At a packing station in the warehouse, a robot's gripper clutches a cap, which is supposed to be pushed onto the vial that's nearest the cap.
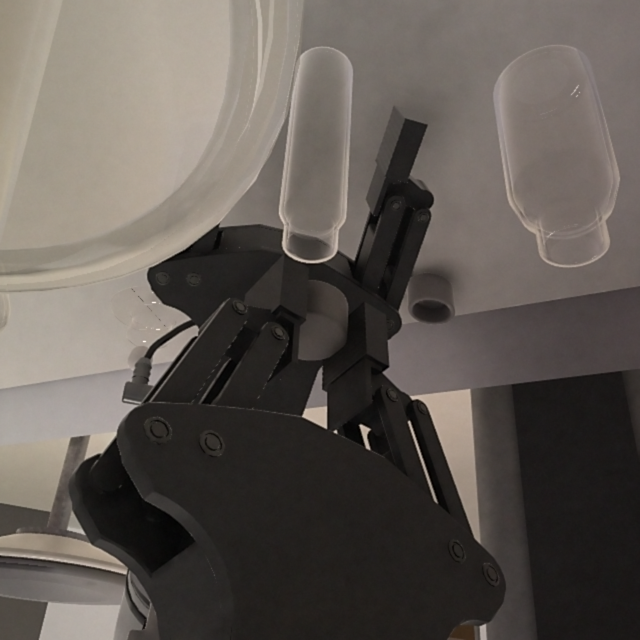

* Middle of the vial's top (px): (309,250)
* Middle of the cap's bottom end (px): (311,304)
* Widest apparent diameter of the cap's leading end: 74 px
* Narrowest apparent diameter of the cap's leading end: 50 px
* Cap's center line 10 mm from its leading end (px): (308,331)
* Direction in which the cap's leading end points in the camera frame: [0.06, -0.73, 0.68]
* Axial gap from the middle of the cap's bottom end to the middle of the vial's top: 18.1 mm
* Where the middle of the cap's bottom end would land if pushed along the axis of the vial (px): (315,252)
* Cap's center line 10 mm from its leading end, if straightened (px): (309,336)
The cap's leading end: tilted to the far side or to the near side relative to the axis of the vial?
Far side
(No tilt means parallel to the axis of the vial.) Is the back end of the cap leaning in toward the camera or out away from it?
toward
